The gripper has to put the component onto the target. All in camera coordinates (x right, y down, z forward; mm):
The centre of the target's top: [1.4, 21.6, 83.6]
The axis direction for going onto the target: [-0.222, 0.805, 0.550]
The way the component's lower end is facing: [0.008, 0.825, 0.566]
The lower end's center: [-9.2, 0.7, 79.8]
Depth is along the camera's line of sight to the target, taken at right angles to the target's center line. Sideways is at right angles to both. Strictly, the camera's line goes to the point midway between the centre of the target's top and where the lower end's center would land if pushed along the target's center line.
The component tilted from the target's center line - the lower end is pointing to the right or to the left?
right
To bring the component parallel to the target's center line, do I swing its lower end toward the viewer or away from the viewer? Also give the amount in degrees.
toward, 2°
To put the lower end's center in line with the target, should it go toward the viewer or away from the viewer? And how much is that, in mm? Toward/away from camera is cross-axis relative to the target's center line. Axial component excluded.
toward, 7 mm
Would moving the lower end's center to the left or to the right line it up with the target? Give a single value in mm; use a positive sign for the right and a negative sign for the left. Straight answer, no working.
16
